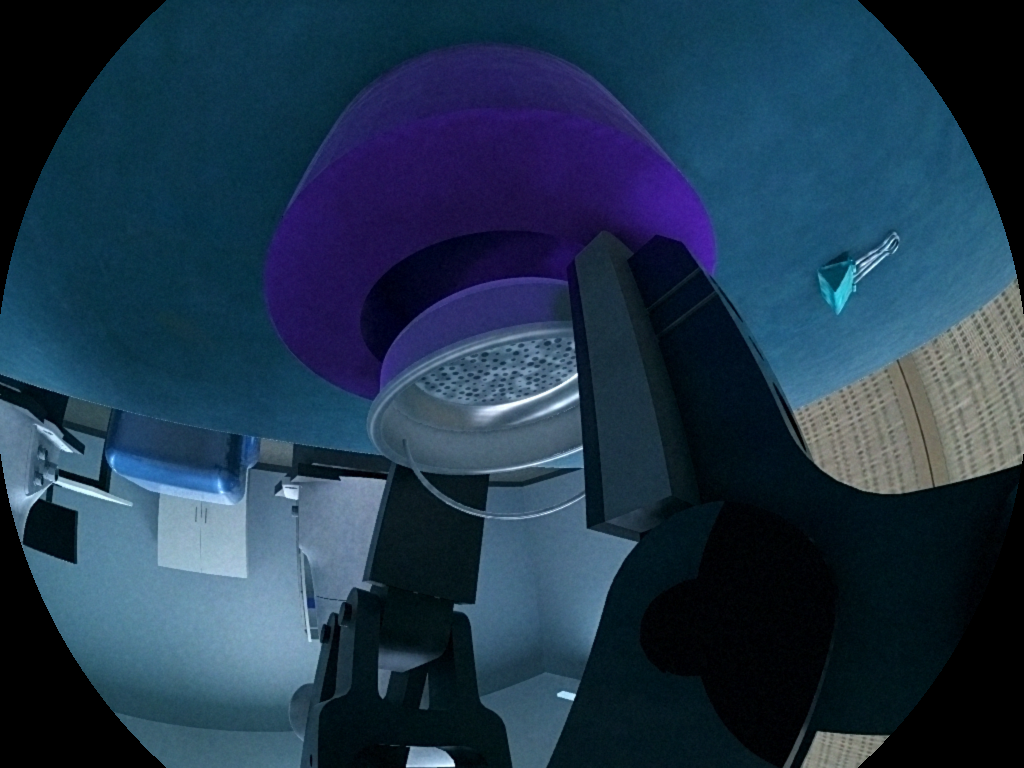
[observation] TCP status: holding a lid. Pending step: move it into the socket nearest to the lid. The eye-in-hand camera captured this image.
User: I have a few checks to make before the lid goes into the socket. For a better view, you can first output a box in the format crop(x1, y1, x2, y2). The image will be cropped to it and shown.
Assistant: crop(230, 80, 730, 580)
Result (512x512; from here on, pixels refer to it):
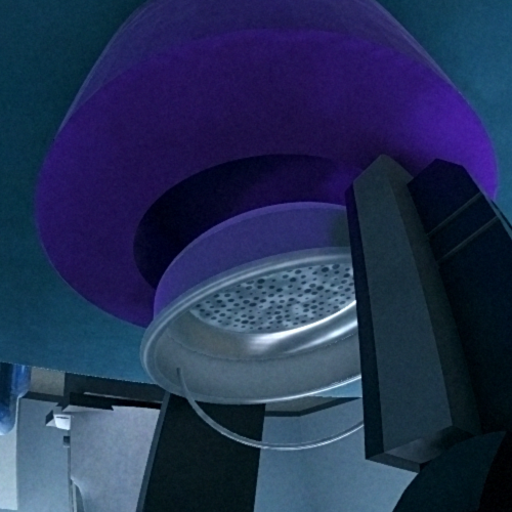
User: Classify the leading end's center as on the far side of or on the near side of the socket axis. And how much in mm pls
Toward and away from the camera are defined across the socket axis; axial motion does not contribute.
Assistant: 0 mm
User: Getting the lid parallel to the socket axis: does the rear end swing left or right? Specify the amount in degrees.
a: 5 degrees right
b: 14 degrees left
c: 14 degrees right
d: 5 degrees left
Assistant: d
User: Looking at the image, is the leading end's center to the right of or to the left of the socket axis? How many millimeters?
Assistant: 1 mm right
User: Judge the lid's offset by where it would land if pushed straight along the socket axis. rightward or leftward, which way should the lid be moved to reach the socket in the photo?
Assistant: leftward
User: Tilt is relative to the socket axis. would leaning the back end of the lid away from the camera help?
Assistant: yes
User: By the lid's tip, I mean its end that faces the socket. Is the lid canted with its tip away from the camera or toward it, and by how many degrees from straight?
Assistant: Tip away from the camera, 5°
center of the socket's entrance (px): (273, 259)
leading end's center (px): (282, 281)
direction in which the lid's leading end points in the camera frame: [-0.19, -0.85, 0.50]
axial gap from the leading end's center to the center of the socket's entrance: 5 mm
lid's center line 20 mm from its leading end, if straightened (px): (295, 386)
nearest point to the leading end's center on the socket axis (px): (275, 283)
